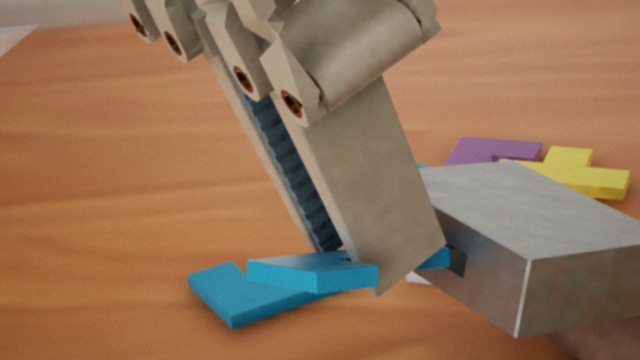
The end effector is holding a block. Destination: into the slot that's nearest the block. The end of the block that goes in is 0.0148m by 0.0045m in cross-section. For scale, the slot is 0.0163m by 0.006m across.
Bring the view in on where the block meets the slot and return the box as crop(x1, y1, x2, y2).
crop(200, 30, 530, 360)
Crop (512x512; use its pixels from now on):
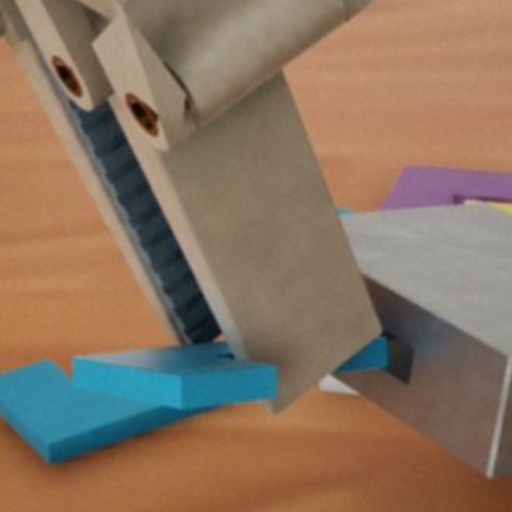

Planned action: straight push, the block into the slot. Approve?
No. Twist the block 17° clockwise, as seen from its back end. Then guide it straight in.

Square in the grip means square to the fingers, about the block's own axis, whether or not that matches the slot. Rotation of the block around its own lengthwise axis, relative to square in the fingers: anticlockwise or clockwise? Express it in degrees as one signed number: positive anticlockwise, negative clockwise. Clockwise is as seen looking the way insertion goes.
+16
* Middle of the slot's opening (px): (378, 346)
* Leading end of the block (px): (357, 347)
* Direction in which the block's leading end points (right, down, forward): [0.85, -0.06, 0.52]
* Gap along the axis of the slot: 3.9 mm
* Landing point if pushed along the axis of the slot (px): (377, 345)
